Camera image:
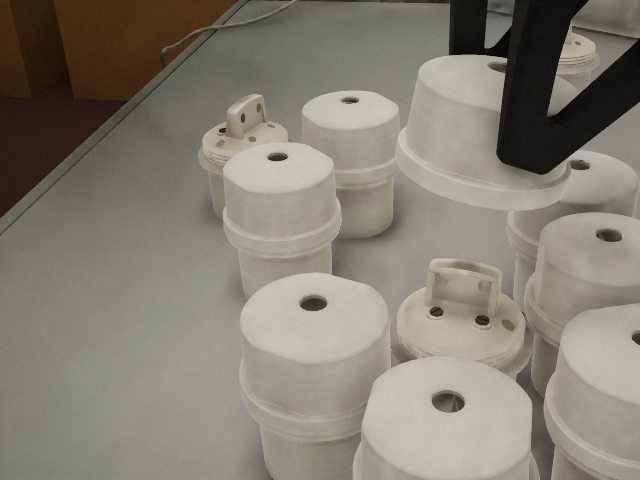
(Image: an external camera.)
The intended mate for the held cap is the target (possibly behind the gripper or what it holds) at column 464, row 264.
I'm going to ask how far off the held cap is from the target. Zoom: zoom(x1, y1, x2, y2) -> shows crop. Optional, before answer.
zoom(260, 0, 640, 380)
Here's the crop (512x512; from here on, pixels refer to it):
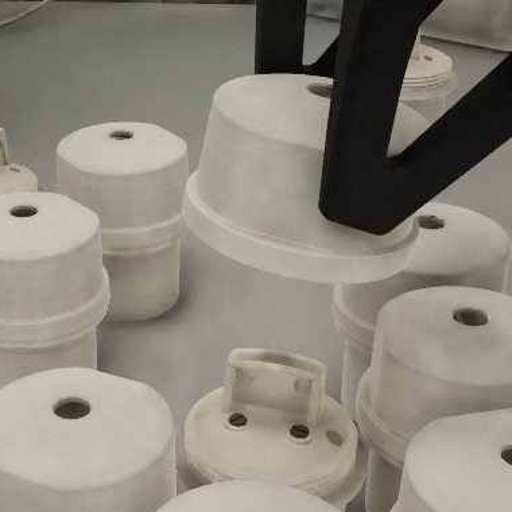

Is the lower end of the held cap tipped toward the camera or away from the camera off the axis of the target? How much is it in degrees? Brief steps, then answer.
If it were straight, the held cap would be seen about 63° from end-on
It's seen about 66° from end-on
Its top leans 66 - 63 = 3° away from the camera, so its lower end points toward the camera
Answer: 3° toward

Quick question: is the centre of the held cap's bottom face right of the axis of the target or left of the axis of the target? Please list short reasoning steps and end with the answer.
Lower end at [295, 228], target at [275, 356]
Gap along the axis ≈ 39.5 mm
Pushed straight on, it lands at [286, 377]
Its miss has a component of 12.0 px right
Scale that way ≈ 4.23 px/mm
Offset = 12.0 / 4.23 = 2.8 mm
Answer: right

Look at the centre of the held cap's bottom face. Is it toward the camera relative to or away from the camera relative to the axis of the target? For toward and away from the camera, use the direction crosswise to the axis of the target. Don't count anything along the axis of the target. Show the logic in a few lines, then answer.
Lower end at [295, 228], target at [275, 356]
Gap along the axis ≈ 39.5 mm
Pushed straight on, it lands at [286, 377]
Its miss has a component of 20.6 px toward the camera
Scale that way ≈ 2.31 px/mm
Offset = 20.6 / 2.31 = 8.9 mm
Answer: toward

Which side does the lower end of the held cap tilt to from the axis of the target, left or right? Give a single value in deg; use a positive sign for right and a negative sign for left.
-9

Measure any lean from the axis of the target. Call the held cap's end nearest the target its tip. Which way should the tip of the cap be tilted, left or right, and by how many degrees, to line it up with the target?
Right, 9 degrees
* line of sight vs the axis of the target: 57°
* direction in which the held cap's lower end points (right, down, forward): [-0.12, 0.85, 0.50]
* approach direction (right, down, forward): [0.04, 0.85, 0.52]
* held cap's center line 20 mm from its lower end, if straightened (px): [301, 142]
